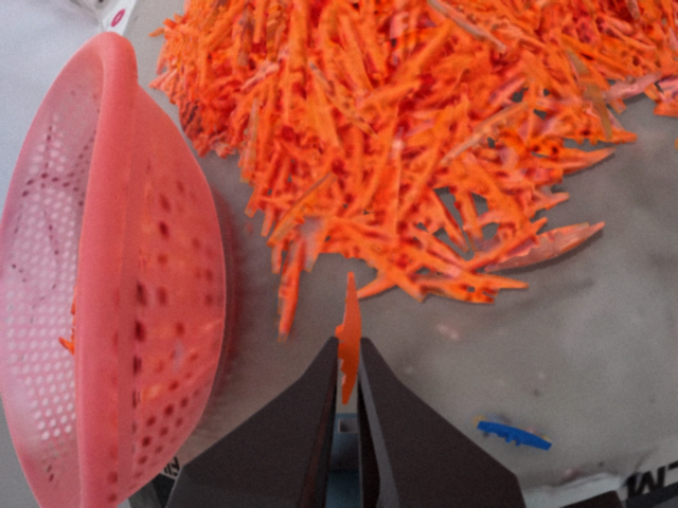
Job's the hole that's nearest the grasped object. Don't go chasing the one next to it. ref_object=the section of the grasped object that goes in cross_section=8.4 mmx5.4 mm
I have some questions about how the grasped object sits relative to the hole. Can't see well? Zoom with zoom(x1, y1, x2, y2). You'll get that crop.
zoom(280, 330, 420, 470)
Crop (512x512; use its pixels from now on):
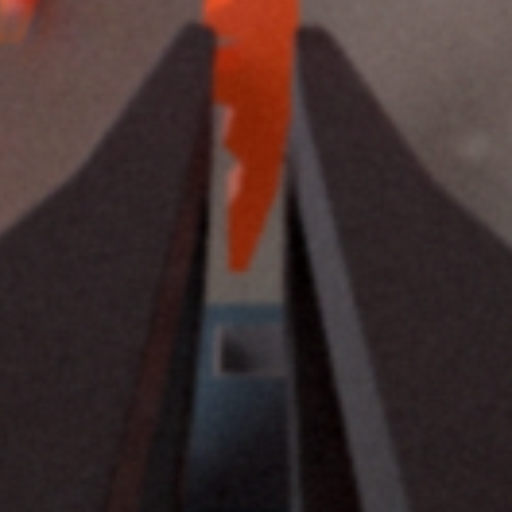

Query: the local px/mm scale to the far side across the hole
6.0

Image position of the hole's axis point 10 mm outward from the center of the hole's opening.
(270, 276)

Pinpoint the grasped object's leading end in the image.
(238, 256)

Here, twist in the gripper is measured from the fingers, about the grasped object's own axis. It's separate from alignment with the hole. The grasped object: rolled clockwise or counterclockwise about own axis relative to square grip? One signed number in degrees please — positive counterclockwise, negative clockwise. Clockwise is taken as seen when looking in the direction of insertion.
1

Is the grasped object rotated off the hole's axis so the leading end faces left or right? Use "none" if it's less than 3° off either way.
Left

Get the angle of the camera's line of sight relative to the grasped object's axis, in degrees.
53

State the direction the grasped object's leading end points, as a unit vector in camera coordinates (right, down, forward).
[-0.05, 0.98, 0.22]

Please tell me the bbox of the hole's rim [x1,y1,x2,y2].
[217, 325, 324, 374]

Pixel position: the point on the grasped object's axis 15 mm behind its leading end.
(248, 131)

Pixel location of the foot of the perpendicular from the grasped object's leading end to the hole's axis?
(270, 256)

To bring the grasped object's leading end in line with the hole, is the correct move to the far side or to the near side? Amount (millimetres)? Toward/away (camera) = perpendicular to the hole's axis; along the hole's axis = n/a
0 mm

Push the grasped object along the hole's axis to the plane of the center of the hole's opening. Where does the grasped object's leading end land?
(240, 350)

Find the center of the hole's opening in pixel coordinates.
(271, 349)

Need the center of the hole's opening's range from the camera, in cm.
13.7 cm

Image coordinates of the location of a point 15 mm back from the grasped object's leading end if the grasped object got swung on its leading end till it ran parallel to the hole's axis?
(236, 131)
